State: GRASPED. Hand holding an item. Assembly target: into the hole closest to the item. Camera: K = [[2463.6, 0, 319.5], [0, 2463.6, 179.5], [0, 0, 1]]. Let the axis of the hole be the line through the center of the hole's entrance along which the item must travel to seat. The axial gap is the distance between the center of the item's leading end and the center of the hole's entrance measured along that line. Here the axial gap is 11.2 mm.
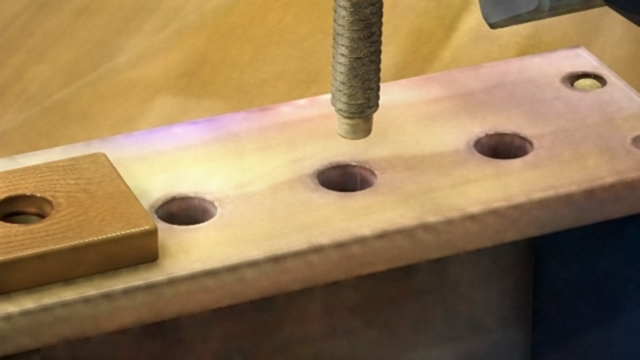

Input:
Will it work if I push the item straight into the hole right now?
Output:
Not yet. Swing the item's back end 2° left and 5° away from the camera, pivoting on its leading end. Shift the item 1.7 mm left and 1.5 mm towards the camera. Then guide it straight in.

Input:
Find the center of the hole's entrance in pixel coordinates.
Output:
[347, 177]

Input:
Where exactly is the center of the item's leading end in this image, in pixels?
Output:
[354, 131]

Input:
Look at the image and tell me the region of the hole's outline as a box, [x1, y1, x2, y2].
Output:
[317, 163, 377, 191]

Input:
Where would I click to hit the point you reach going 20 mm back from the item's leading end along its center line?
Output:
[356, 57]

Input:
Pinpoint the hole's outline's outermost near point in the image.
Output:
[347, 191]

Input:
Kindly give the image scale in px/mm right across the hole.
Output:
4.2

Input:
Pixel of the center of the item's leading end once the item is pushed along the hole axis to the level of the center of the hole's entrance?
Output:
[354, 174]

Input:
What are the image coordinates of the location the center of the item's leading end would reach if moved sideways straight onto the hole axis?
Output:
[346, 135]
